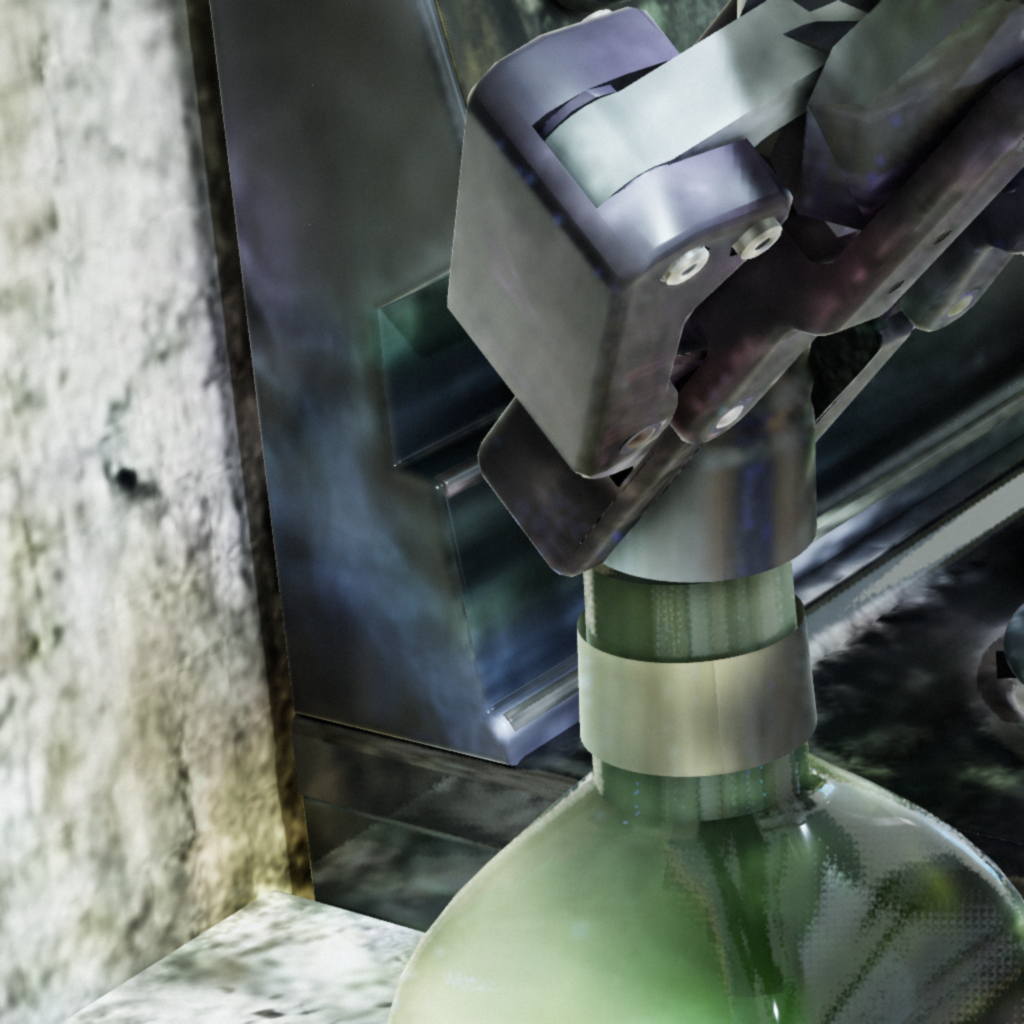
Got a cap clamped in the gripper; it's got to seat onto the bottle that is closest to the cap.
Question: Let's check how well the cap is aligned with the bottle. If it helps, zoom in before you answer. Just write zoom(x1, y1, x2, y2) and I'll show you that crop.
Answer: zoom(510, 340, 930, 760)
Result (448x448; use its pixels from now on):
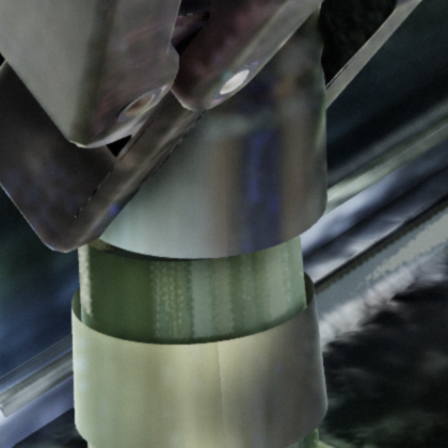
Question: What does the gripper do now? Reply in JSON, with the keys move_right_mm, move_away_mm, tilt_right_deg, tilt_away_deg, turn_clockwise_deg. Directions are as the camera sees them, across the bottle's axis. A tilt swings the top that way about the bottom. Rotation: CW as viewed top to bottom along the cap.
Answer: {"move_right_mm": -1.8, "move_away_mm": 4.7, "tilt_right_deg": -2, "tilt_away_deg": 5, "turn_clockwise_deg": 0}
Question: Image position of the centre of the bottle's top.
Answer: (187, 219)
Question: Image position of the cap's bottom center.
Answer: (201, 201)
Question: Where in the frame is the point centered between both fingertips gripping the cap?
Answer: (125, 140)
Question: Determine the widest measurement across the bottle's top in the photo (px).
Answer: 220
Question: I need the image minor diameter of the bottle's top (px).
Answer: 80
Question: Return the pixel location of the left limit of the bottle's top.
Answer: (75, 226)
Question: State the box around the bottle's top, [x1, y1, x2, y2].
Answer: [77, 179, 297, 261]
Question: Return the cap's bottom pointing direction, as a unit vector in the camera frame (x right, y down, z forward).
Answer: [0.06, 0.90, 0.43]
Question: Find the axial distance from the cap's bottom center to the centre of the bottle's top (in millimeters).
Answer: 4
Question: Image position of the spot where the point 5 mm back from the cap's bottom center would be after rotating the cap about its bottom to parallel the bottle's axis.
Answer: (198, 163)
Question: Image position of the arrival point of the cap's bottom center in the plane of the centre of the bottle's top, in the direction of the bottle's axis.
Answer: (203, 232)
